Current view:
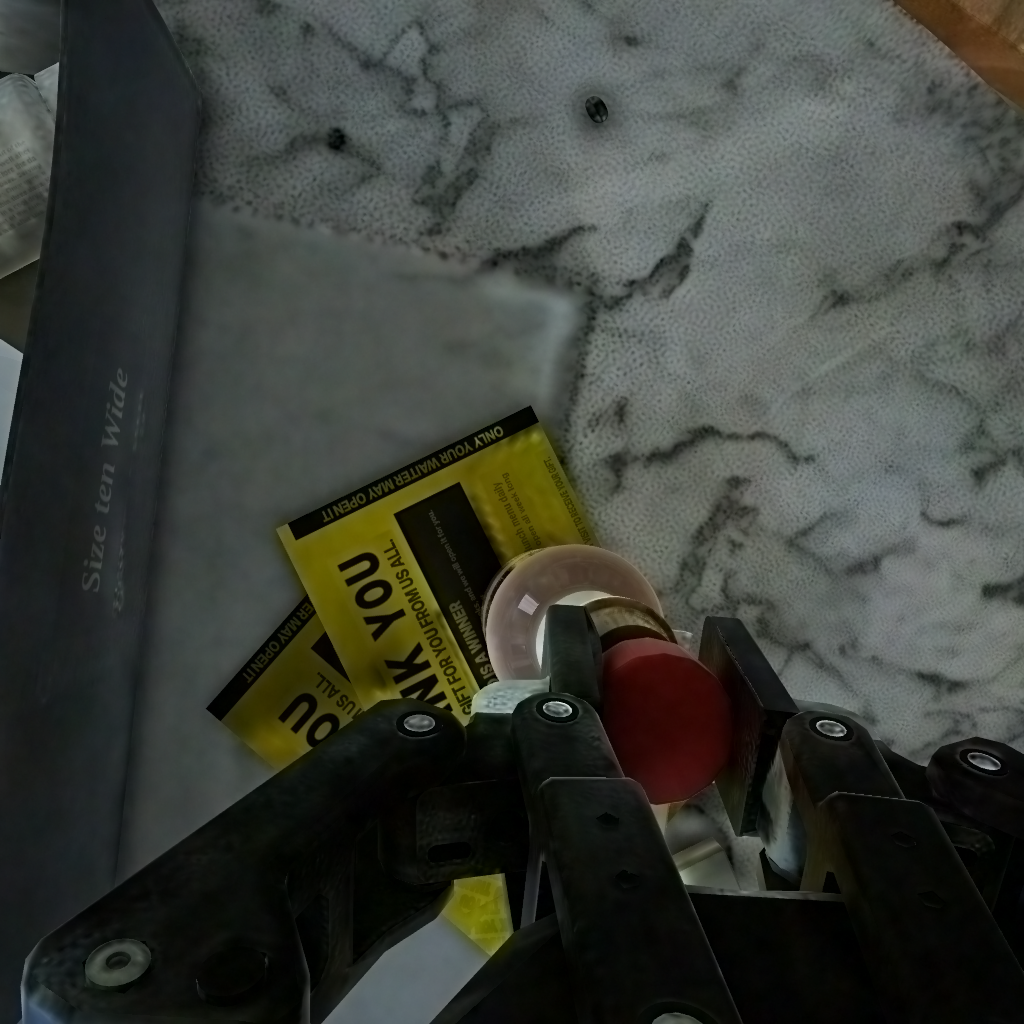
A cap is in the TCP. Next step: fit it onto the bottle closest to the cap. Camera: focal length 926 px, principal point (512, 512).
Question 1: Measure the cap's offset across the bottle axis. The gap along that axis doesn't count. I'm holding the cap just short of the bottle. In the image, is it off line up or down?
down
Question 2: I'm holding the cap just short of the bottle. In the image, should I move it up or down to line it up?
up
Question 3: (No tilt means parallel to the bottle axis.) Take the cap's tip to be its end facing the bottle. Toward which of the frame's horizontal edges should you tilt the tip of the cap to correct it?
Toward the bottom edge
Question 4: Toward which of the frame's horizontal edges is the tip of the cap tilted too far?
Toward the top edge
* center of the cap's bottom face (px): (644, 705)
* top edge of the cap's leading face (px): (645, 637)
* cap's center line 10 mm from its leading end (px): (655, 722)
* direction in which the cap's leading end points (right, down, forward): [-0.03, -0.06, 1.00]
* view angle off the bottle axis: 12.7 deg
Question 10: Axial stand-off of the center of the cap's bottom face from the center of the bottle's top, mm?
Can't tell exactly when looking along the axis: probably 0 to 8 mm. A look from the side would settle it.
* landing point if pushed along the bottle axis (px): (638, 700)
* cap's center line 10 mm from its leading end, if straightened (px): (656, 715)
